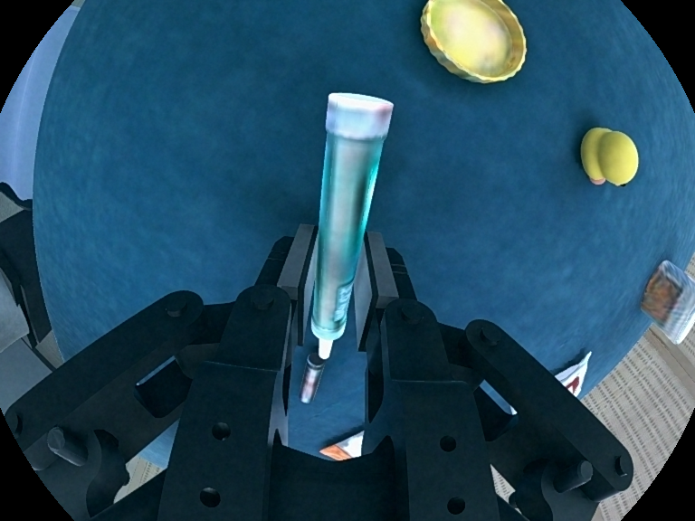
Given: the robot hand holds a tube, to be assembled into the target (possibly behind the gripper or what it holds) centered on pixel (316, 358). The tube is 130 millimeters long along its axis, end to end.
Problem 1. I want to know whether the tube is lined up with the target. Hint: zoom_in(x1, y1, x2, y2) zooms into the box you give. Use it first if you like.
zoom_in(270, 300, 370, 400)
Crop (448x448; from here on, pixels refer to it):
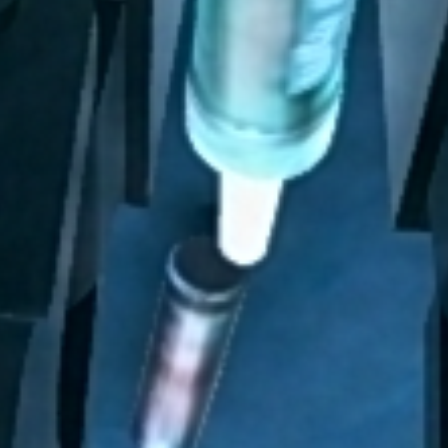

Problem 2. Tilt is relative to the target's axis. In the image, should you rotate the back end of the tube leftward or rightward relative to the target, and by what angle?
Rightward, 4°

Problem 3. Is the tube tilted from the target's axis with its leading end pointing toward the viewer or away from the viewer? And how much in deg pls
away, 17 deg

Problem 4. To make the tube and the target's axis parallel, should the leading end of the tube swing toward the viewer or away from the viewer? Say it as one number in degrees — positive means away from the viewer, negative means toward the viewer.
-17

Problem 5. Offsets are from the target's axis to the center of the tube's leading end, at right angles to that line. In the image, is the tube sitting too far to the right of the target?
Yes
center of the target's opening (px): (210, 263)
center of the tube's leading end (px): (243, 243)
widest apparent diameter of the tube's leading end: 47 px
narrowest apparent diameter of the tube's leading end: 41 px
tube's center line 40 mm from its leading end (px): (265, 71)
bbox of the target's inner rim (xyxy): [175, 237, 244, 291]
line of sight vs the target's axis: 41 deg
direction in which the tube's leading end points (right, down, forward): [-0.13, 0.72, 0.68]
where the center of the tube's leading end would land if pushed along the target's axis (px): (235, 269)
